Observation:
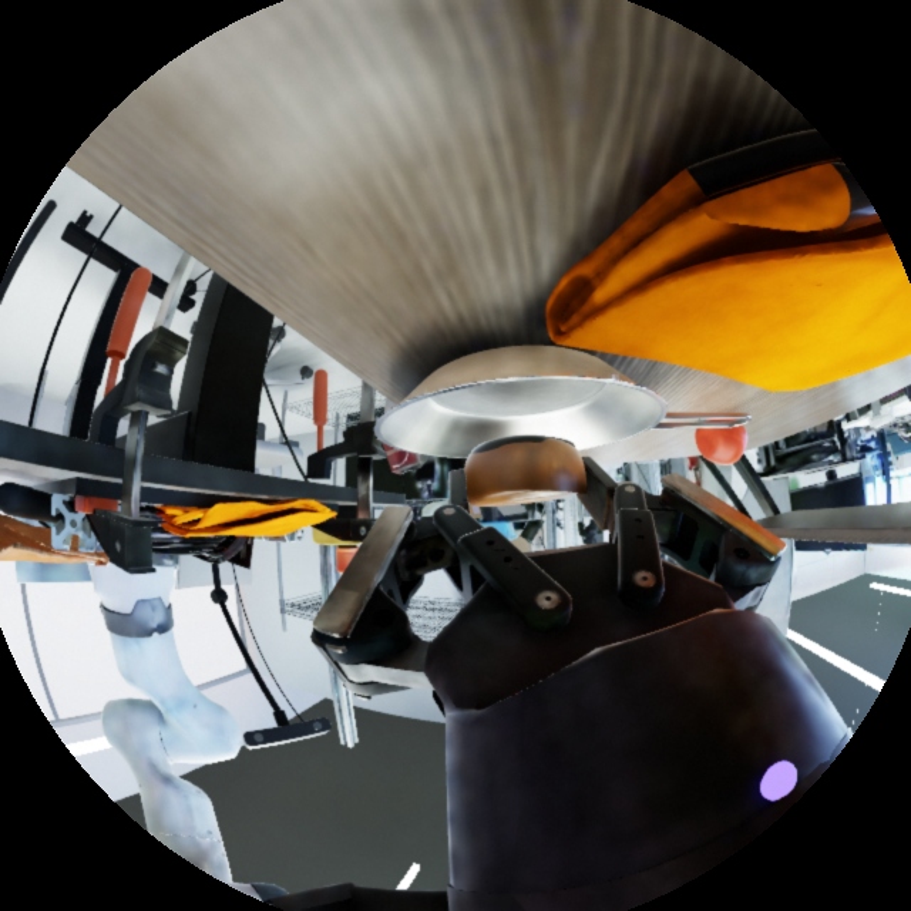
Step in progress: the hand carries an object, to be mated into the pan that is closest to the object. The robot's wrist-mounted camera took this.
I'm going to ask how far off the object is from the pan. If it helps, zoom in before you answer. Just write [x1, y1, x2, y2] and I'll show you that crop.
[280, 200, 730, 650]
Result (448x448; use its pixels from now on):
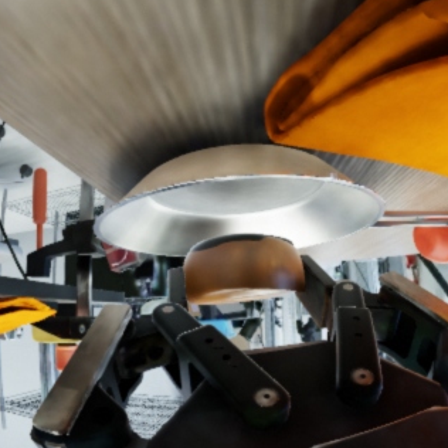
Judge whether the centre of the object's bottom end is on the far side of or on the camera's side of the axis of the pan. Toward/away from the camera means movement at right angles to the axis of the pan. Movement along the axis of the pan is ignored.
far side
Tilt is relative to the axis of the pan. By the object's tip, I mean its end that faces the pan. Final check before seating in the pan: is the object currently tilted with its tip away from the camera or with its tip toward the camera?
It is tilted with its tip 2° away from the camera.
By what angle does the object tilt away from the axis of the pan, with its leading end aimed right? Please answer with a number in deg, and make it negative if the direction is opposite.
-1
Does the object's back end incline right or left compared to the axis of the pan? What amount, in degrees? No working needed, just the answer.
right, 1°
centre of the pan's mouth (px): (240, 231)
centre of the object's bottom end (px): (240, 242)
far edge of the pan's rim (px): (242, 254)
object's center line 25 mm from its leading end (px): (245, 292)
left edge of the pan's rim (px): (111, 243)
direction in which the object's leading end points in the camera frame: [-0.05, -0.98, 0.21]
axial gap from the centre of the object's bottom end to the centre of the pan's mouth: 3 mm
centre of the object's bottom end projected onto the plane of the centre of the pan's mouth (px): (240, 236)
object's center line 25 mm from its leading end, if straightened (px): (244, 292)
